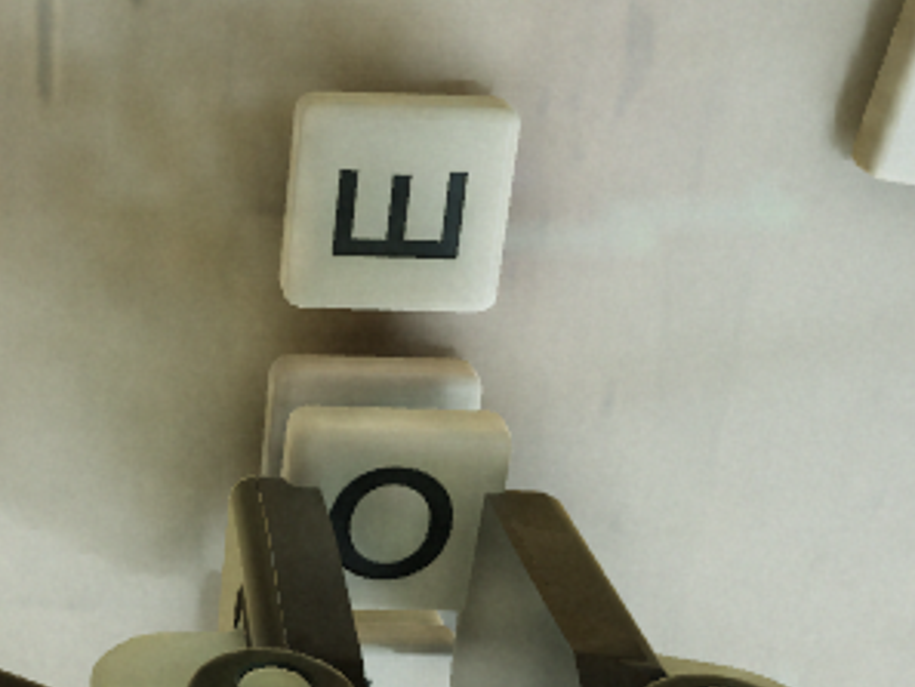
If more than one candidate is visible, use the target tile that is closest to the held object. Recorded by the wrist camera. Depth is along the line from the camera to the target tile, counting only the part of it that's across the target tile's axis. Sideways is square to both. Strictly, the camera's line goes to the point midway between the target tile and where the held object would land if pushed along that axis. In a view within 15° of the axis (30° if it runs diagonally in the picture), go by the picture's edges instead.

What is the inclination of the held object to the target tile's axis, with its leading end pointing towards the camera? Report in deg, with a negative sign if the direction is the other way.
5
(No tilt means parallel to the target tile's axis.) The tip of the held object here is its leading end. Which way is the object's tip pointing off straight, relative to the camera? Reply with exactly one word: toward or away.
toward
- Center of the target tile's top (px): (370, 468)
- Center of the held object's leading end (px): (384, 498)
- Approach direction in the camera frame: [0.01, -0.39, 0.92]
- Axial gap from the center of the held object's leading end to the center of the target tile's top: 6.2 mm
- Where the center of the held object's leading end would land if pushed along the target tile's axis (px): (372, 468)
